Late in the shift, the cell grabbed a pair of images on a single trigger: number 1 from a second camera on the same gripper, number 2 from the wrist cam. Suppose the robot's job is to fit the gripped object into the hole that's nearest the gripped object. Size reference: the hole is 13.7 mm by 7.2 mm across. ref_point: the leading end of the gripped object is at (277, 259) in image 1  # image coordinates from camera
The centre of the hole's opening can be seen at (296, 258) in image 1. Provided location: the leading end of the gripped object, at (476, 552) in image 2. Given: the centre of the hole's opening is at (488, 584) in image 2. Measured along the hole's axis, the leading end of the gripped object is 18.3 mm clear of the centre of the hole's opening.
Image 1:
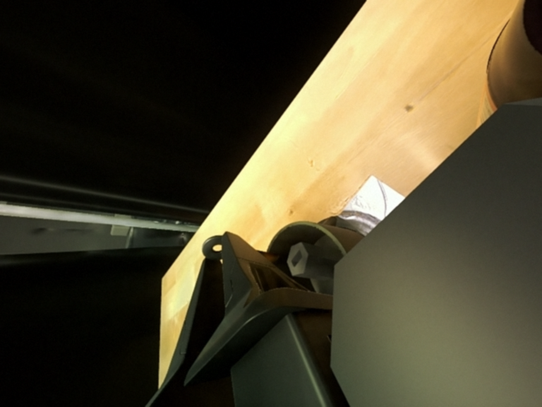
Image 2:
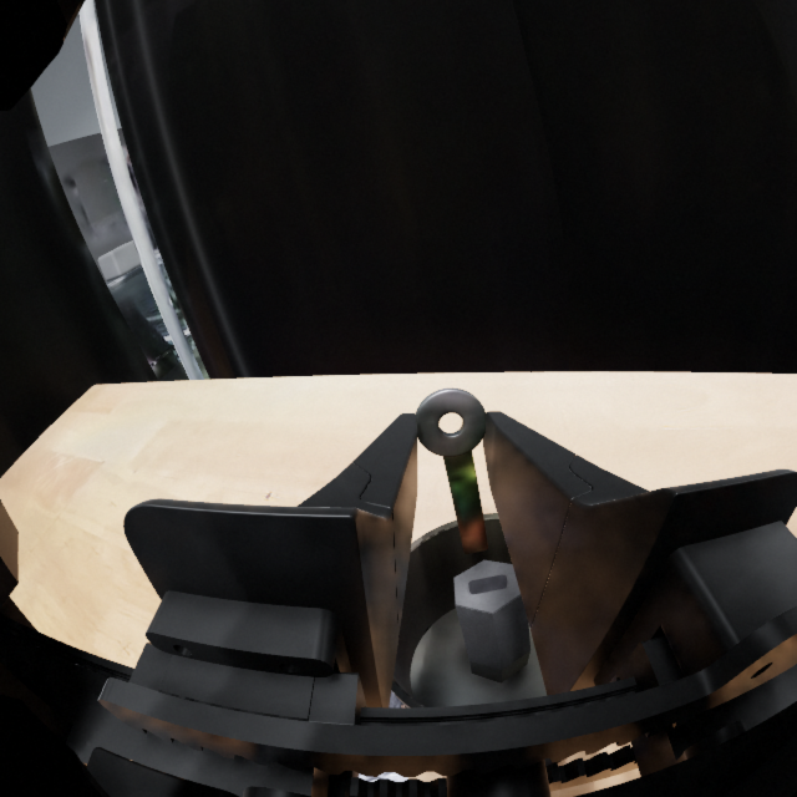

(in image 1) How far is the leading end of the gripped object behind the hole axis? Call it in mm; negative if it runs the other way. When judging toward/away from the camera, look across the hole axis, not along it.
-0.8
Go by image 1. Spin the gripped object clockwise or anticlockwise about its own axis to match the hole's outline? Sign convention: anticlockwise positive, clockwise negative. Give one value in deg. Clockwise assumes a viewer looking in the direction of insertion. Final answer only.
-3.7
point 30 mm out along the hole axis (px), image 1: (264, 252)
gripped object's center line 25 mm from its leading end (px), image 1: (247, 253)
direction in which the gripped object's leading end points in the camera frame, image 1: [0.85, 0.29, 0.43]
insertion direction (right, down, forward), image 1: [0.86, 0.29, 0.41]
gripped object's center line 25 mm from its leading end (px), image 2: (464, 488)
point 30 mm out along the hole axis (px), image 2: (475, 517)
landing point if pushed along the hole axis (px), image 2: (484, 590)
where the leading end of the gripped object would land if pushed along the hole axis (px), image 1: (296, 262)
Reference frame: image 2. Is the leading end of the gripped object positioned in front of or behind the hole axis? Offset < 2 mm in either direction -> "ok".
in front
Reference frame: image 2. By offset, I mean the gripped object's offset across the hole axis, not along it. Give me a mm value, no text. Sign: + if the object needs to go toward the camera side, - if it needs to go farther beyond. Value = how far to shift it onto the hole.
-2.6
